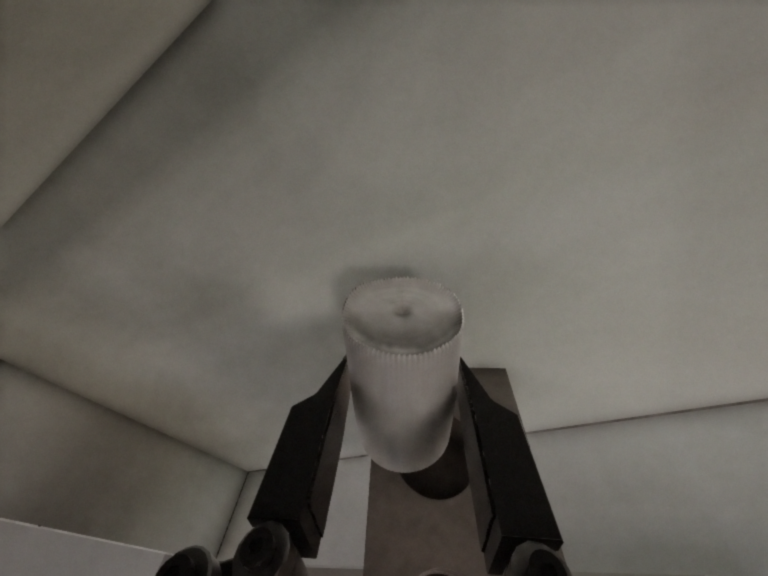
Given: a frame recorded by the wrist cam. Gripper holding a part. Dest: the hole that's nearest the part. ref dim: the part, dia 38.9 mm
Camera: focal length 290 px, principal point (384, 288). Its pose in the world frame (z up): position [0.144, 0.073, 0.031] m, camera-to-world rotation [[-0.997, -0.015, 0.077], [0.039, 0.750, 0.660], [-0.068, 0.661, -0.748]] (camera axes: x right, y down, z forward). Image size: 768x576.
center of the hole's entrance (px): (434, 449)
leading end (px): (403, 425)
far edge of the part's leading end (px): (409, 387)
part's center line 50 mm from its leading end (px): (402, 339)
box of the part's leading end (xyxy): [359, 387, 448, 474]
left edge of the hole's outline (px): (393, 441)
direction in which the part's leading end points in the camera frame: [0.05, 0.82, 0.57]
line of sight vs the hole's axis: 21°
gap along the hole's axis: 25.8 mm
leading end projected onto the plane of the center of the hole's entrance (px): (403, 449)
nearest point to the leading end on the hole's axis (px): (438, 425)
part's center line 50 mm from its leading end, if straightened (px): (404, 353)
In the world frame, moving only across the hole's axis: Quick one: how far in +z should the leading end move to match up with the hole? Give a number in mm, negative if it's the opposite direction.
-0.6
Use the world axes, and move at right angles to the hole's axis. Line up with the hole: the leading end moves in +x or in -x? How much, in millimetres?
-x, 14.6 mm
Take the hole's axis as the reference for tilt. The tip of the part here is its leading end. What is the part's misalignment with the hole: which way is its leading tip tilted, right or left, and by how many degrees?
Right, 2 degrees
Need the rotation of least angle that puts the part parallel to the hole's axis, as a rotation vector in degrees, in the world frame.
[-7, 0, -1]
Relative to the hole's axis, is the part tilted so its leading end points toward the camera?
yes
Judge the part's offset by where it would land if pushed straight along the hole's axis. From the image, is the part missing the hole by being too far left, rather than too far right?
Yes
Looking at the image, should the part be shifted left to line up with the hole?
No
